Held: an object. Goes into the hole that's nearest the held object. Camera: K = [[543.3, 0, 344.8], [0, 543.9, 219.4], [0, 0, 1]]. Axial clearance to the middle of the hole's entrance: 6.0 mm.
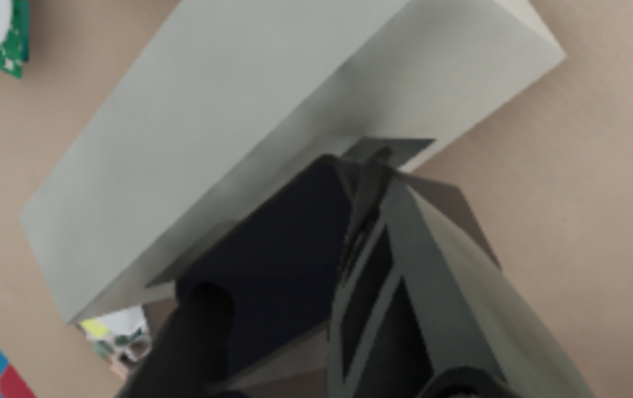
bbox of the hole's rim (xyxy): [141, 135, 438, 289]
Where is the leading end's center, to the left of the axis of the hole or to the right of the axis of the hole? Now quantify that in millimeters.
right, 2.3 mm
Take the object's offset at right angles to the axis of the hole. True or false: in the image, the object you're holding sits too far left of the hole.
False
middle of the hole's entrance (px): (298, 209)
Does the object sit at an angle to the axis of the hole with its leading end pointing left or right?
right
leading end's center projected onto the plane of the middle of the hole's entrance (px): (307, 205)
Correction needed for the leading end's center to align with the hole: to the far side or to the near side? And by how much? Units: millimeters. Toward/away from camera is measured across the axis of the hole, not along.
Hard to tell from this view: probably between 7.0 mm to the near side and 4.0 mm to the far side. A closer look or another angle would help.
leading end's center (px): (318, 226)
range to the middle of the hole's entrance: 13.3 cm
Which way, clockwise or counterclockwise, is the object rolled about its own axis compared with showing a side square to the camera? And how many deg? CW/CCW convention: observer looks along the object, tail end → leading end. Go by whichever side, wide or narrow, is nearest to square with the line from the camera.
counterclockwise, 36°
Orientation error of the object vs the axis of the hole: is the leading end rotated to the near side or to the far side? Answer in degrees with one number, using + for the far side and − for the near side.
9
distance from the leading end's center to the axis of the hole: 2.3 mm
